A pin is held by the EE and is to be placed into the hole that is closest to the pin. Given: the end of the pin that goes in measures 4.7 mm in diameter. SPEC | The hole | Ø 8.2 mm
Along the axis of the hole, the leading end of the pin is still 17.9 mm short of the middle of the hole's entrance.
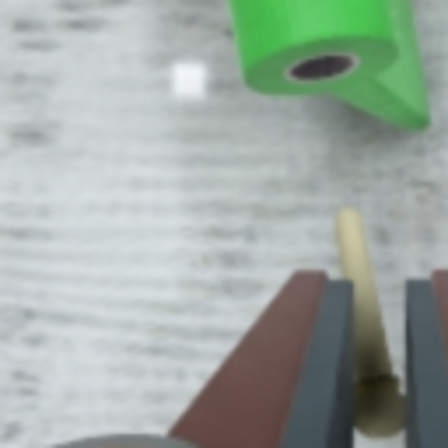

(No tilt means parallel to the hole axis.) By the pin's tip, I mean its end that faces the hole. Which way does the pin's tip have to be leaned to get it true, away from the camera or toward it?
Toward
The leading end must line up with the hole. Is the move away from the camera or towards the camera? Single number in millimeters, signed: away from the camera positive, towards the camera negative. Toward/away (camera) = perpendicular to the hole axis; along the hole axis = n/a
-1.8
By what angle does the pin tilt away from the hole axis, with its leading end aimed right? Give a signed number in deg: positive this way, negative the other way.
1
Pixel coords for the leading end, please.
(346, 211)
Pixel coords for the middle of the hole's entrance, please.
(321, 68)
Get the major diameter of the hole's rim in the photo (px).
63 px
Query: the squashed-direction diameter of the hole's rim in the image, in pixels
22 px
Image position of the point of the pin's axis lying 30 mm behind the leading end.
(384, 437)
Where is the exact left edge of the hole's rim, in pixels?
(289, 74)
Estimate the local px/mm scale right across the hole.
7.9
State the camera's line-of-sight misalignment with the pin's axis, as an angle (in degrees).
67°
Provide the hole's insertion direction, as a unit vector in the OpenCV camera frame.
[-0.18, -0.98, -0.05]
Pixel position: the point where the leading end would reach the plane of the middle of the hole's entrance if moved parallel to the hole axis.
(321, 73)
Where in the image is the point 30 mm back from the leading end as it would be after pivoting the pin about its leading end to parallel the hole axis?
(387, 438)
